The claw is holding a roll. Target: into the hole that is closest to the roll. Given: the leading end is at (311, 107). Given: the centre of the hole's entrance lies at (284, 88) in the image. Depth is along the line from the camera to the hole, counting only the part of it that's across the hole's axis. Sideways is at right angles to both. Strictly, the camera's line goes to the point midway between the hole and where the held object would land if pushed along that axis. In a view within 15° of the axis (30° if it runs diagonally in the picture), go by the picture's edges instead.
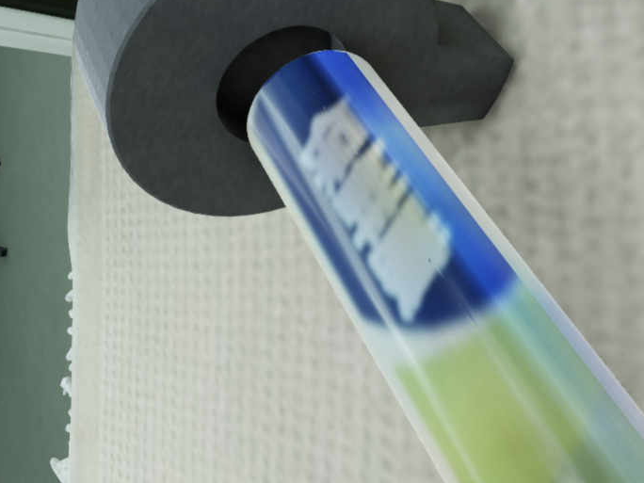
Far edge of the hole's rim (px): (312, 128)
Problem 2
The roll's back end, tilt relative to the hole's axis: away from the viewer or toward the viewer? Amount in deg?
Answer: Toward, 1°
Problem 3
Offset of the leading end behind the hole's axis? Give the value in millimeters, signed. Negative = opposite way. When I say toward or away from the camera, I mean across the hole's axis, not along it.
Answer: 3.1
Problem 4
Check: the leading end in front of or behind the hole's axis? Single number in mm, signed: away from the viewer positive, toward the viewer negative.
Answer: 3.1
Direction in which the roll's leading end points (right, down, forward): [-0.43, -0.67, 0.61]
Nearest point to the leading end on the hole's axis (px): (297, 107)
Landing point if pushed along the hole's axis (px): (298, 88)
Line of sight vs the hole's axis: 44°
